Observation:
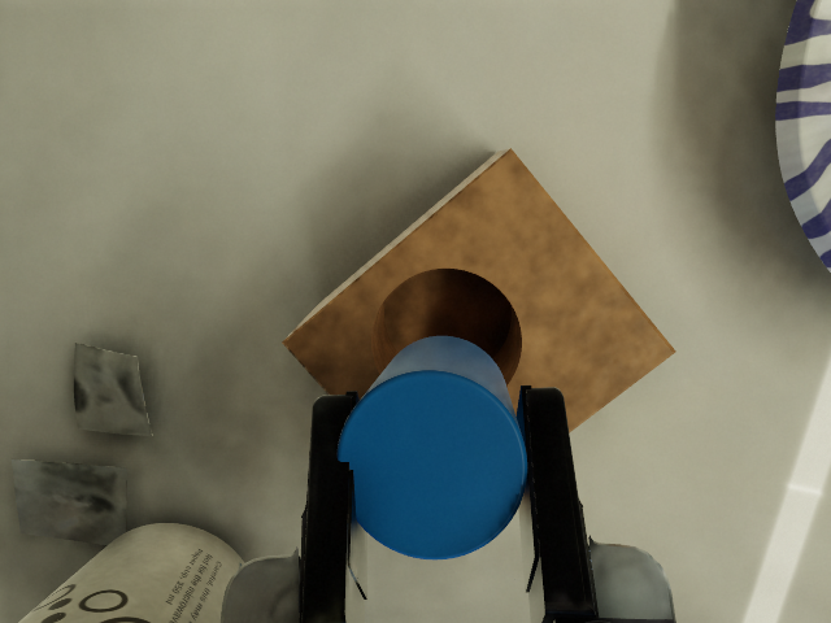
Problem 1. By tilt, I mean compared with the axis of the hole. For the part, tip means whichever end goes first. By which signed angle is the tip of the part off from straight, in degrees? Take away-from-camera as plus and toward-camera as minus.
+8°

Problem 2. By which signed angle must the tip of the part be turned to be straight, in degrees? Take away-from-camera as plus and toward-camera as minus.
-8°

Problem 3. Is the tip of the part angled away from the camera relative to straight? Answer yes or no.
yes

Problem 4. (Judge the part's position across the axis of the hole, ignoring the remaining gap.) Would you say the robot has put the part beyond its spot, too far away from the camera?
Yes

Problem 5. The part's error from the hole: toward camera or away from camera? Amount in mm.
Away from camera, 12 mm.
